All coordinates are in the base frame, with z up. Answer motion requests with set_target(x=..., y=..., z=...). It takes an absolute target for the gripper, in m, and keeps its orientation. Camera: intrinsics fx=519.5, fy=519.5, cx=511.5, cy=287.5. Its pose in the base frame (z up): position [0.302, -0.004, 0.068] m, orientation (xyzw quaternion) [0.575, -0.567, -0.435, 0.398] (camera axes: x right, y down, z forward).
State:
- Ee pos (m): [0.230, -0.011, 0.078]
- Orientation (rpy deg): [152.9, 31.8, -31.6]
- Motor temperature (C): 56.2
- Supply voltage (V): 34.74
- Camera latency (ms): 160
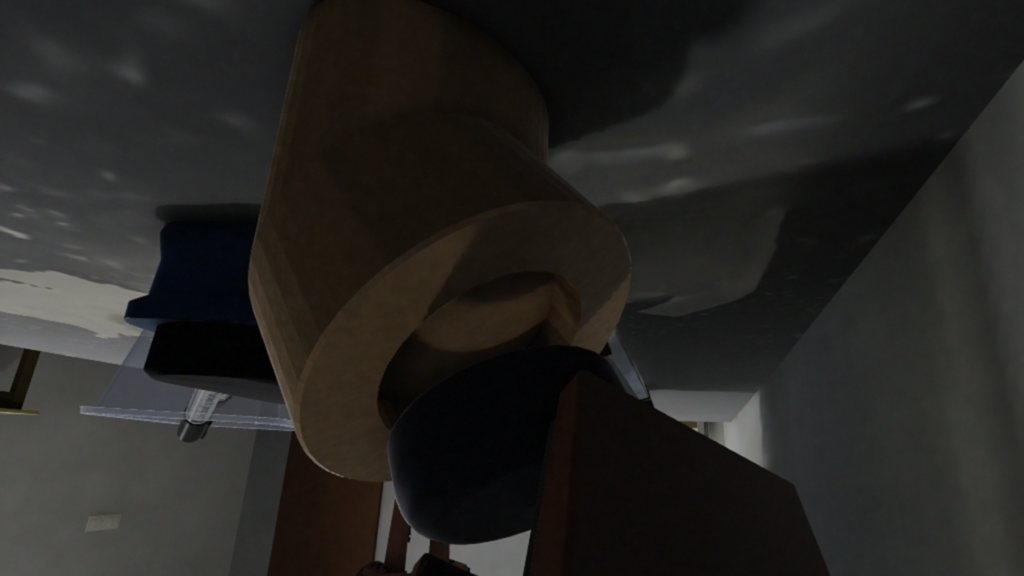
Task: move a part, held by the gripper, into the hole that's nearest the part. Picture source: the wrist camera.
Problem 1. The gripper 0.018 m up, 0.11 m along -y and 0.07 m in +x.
set_target(x=0.300, y=-0.121, z=0.096)
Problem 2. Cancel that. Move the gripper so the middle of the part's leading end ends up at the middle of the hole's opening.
set_target(x=0.227, y=-0.008, z=0.070)
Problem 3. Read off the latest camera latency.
160 ms
